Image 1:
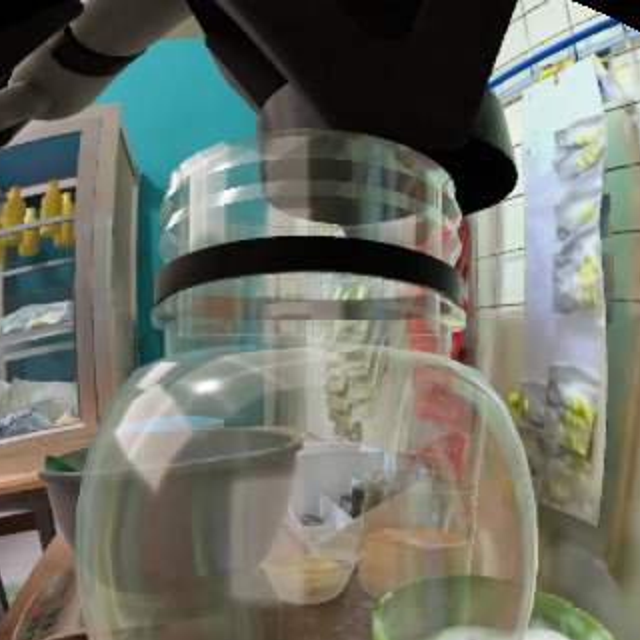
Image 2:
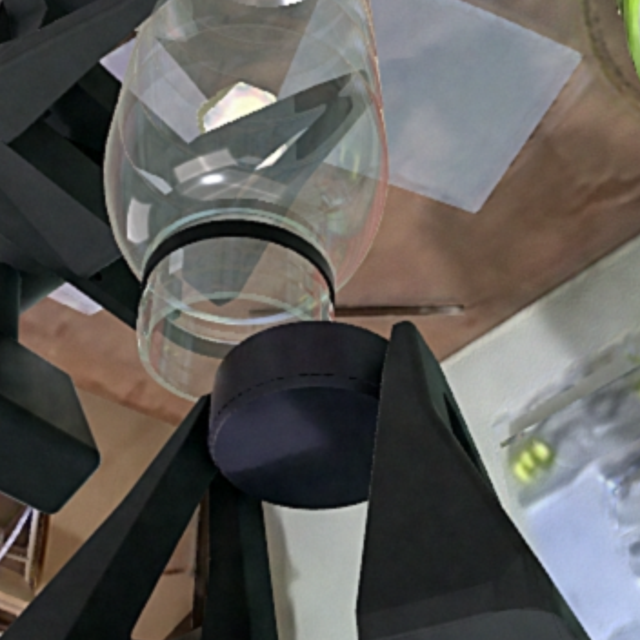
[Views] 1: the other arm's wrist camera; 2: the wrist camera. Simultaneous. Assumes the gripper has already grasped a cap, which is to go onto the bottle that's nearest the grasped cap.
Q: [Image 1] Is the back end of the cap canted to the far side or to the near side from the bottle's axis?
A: far side

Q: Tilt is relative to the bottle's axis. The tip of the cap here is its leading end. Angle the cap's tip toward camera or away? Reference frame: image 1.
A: away

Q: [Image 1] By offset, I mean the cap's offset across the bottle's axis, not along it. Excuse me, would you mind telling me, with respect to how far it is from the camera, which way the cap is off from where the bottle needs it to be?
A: Too far from the camera

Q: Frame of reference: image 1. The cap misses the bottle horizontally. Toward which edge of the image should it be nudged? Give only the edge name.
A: left

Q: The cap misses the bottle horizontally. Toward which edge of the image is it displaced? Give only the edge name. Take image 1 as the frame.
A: right

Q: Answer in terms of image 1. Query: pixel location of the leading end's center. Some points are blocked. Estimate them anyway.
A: (390,184)

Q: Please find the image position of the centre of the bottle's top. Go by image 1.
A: (310,190)

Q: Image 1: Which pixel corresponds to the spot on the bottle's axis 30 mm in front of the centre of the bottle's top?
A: (314,36)

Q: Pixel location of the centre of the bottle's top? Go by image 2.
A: (234,356)

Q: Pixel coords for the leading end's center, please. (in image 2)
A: (315,394)

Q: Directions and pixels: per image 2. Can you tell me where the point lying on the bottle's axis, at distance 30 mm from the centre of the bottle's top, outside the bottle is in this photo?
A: (225,498)

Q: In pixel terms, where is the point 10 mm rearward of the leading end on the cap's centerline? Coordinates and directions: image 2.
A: (315,436)

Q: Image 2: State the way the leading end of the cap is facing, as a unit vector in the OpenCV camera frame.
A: [-0.02, -0.73, 0.68]

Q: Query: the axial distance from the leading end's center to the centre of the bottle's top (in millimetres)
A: 6.2 mm

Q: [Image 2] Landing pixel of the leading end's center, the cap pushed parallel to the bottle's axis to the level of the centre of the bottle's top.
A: (315,367)

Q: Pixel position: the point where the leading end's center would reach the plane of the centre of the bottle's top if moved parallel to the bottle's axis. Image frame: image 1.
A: (390,218)
